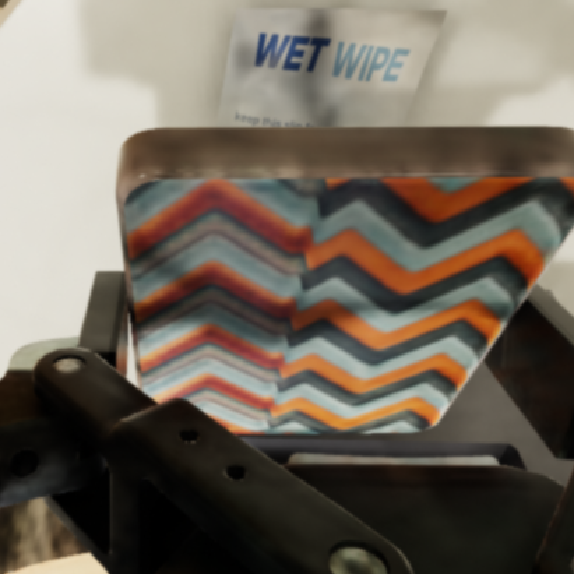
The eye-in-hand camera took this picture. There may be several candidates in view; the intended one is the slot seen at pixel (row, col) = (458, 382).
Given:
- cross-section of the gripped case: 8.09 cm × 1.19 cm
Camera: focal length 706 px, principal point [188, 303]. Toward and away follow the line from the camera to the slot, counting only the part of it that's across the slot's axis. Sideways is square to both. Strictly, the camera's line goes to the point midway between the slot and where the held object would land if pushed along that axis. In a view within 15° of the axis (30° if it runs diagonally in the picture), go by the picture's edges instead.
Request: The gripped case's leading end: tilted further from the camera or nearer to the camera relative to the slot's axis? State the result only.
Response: further
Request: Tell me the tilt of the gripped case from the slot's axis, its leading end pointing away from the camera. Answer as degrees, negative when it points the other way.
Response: 16
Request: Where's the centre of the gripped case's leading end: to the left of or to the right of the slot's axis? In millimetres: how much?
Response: 28.5 mm left
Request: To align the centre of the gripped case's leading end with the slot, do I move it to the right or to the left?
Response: right
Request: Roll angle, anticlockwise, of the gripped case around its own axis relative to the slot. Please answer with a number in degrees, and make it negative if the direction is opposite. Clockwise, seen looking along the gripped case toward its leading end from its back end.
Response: -1
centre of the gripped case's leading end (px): [286, 416]
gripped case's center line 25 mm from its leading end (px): [298, 374]
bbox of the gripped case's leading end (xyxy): [153, 396, 422, 437]
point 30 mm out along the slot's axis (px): [412, 385]
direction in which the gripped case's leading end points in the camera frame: [-0.01, 0.56, 0.83]
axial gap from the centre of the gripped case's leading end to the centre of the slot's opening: 5.5 mm
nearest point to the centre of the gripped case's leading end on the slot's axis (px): [387, 446]
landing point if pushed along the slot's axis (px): [283, 428]
